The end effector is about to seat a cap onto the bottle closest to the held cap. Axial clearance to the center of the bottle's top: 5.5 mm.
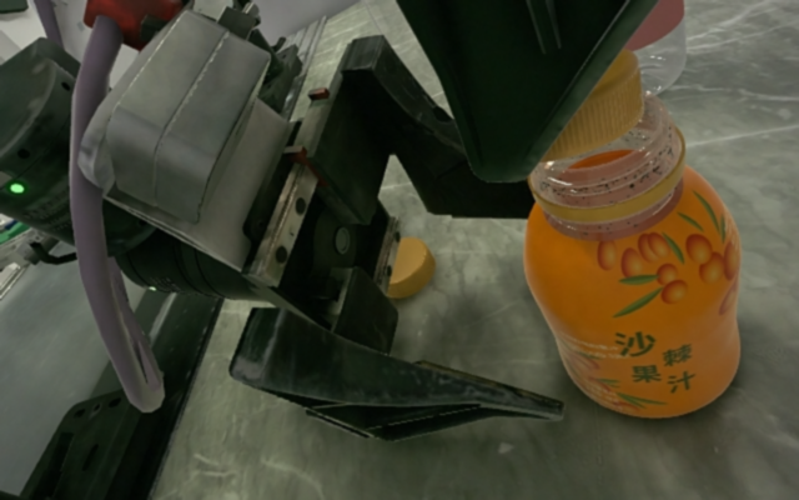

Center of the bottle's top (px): (593, 128)
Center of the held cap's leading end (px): (557, 125)
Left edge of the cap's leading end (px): (481, 144)
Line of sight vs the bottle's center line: 55°
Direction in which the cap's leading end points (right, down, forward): [0.34, 0.79, 0.51]
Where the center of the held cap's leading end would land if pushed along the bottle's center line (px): (561, 141)
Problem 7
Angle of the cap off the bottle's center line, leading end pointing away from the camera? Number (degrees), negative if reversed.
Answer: -11
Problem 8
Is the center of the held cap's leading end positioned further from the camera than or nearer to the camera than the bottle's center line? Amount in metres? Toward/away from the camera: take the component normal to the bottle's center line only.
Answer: Nearer, 0.002 m
